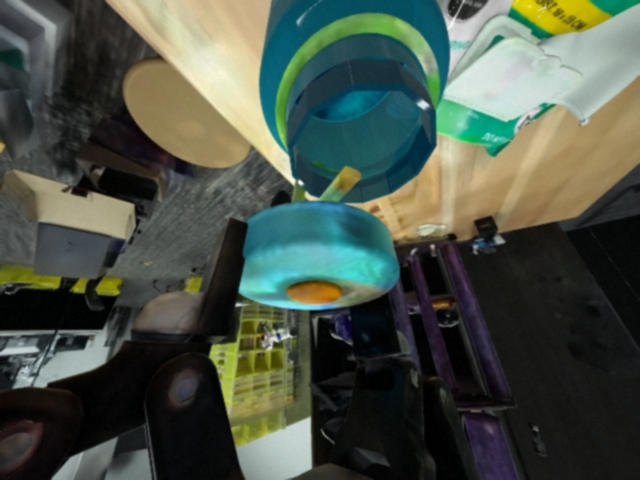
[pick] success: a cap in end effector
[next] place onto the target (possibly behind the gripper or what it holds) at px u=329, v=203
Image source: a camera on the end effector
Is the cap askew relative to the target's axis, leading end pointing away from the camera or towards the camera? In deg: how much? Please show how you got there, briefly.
If it were straight, the cap would be seen about 68° from end-on
It's seen about 59° from end-on
Its rear end leans 68 - 59 = 9° towards the camera, so its leading end points away from the camera
Answer: away, 9 degrees
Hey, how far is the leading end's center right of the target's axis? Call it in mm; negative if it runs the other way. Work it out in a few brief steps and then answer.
Leading end at (314, 253), target at (329, 203)
Gap along the axis ≈ 28.6 mm
Pushed straight on, it lands at (312, 202)
Its miss has a component of 16.4 px left
Scale that way ≈ 1.9 px/mm
Offset = 16.4 / 1.9 = 8.6 mm
Answer: -8.6
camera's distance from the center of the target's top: 11.0 cm
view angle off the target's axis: 54 degrees
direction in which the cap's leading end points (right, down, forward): [-0.03, -0.83, 0.56]
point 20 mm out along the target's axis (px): (331, 237)
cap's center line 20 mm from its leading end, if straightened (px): (315, 297)
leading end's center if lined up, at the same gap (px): (332, 253)
